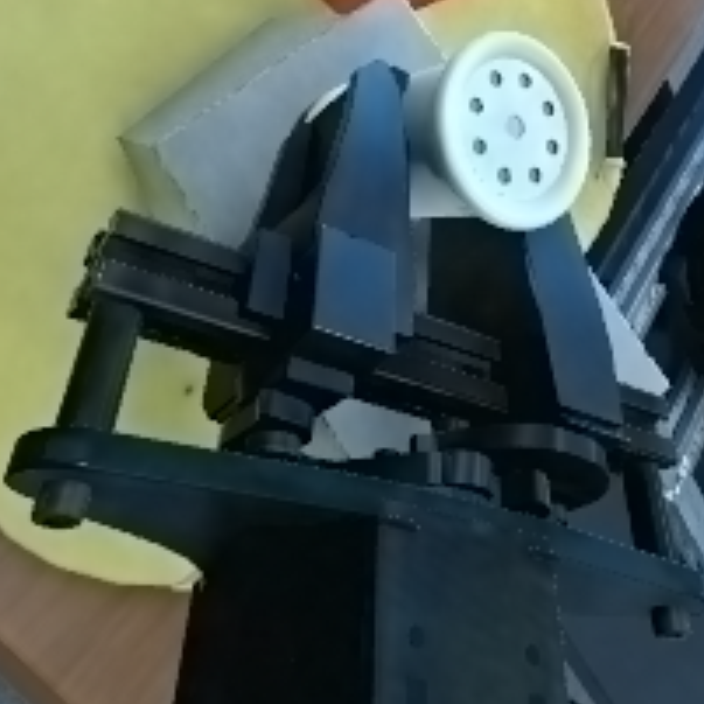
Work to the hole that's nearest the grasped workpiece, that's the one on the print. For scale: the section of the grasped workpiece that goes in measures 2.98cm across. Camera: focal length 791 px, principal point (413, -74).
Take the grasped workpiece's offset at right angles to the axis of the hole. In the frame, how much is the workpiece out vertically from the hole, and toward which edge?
2 mm, toward the top edge

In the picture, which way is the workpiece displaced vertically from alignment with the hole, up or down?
Up

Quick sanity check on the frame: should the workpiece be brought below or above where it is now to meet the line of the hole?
Below

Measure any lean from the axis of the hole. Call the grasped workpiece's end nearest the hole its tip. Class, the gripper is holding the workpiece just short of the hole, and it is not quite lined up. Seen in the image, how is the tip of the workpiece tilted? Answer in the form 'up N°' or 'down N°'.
down 4.7°

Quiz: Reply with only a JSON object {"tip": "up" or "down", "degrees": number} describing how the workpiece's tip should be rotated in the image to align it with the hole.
{"tip": "up", "degrees": 4.7}

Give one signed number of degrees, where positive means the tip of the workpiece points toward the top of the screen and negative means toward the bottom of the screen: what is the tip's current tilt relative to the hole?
-4.7

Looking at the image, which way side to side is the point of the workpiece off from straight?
Left
